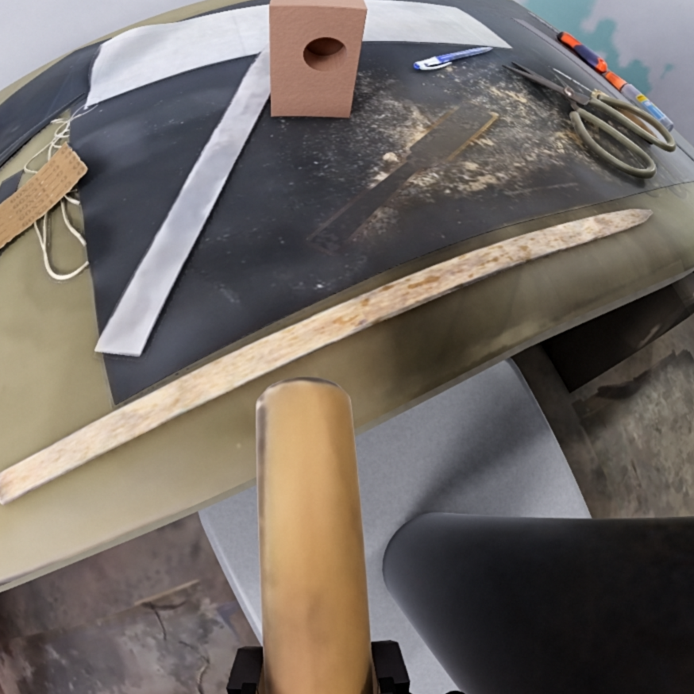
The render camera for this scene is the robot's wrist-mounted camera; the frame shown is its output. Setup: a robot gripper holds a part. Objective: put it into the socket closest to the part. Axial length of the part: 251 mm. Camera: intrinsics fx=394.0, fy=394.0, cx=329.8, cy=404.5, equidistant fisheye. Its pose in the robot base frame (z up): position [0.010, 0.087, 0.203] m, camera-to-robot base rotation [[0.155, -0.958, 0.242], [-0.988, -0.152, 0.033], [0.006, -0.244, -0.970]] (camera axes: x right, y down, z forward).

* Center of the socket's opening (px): (325, 54)
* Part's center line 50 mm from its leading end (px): (309, 543)
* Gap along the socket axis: 264.9 mm
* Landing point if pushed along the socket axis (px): (303, 43)
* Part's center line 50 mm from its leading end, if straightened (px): (308, 542)
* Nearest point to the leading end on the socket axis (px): (349, 400)
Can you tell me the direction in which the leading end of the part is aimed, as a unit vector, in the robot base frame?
[0.96, 0.21, -0.19]
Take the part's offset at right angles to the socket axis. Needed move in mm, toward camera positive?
-11.0 mm
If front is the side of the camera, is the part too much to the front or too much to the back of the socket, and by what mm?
Too much to the front, 11.0 mm.
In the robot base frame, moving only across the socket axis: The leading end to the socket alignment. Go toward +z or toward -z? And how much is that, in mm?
-z, 10.9 mm
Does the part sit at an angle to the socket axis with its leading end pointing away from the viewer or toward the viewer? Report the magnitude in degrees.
Away, 11.2°
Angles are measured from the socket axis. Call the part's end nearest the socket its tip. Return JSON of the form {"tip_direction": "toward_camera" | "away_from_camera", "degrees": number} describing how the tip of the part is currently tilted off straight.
{"tip_direction": "away_from_camera", "degrees": 11.2}
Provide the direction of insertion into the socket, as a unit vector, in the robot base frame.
[0.98, 0.19, 0.00]
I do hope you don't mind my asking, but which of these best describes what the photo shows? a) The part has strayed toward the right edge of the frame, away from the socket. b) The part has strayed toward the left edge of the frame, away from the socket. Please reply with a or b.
b
